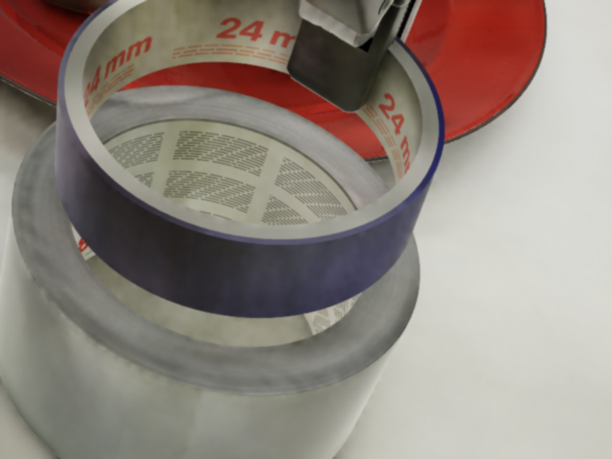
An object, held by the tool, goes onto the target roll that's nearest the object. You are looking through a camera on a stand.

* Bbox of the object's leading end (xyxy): [54, 48, 417, 318]
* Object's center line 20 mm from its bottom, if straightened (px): (261, 108)
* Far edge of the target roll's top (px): (266, 100)
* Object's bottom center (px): (240, 170)
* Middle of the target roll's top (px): (225, 223)
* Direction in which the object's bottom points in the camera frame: [-0.18, 0.65, 0.74]
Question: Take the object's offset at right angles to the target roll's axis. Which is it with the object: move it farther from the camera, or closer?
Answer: Move it closer to the camera, 0.9 mm.
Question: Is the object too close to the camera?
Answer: No.
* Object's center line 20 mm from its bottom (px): (252, 110)
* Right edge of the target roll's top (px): (422, 289)
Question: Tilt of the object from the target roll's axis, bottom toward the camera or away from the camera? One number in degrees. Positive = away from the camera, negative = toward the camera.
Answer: 5
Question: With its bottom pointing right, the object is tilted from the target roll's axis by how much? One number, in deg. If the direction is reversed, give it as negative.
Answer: 5
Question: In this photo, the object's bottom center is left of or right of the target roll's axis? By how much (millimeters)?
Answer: Left, 0.5 mm
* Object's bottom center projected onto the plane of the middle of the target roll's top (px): (223, 220)
